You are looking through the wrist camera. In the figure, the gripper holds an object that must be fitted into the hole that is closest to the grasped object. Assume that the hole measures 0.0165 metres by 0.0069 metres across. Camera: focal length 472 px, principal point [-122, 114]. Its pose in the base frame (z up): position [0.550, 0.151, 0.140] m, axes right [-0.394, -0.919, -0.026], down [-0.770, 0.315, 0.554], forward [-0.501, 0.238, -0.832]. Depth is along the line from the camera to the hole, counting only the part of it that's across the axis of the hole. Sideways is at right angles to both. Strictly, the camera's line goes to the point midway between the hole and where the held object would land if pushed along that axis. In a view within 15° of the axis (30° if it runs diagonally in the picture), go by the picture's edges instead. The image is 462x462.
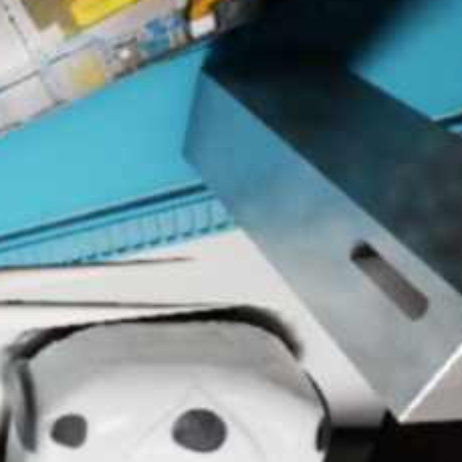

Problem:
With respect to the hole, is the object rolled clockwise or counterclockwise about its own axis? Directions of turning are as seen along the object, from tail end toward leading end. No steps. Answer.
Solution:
counterclockwise
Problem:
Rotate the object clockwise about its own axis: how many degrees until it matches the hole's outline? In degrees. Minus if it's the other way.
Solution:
9.0
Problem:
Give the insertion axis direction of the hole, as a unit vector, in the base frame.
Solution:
[-0.22, -0.98, 0.00]
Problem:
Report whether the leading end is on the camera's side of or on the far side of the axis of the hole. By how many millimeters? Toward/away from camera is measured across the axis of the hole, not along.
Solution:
far side, 0.2 mm
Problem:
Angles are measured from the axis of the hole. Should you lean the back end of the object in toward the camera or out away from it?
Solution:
away
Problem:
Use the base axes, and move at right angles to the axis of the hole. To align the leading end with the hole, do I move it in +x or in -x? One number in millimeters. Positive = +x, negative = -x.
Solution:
-1.1
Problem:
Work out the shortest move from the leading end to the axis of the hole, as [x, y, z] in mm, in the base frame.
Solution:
[-1.1, 0.3, 2.1]
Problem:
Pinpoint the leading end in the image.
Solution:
[216, 280]
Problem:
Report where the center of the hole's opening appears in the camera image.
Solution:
[386, 277]
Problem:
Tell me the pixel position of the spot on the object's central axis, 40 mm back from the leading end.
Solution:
[25, 297]
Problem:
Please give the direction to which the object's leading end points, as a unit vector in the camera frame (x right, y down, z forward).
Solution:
[0.99, -0.13, -0.09]
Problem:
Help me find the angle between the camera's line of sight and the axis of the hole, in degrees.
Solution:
54.0 degrees
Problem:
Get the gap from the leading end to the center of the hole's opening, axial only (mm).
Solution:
31.3 mm
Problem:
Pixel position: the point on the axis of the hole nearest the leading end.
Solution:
[220, 291]
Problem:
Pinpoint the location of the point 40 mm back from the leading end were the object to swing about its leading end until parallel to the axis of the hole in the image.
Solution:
[24, 297]
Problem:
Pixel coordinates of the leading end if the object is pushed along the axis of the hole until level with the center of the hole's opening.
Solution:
[379, 265]
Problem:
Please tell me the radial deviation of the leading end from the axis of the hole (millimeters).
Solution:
2.4 mm
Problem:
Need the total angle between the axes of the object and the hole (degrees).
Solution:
1.7 degrees
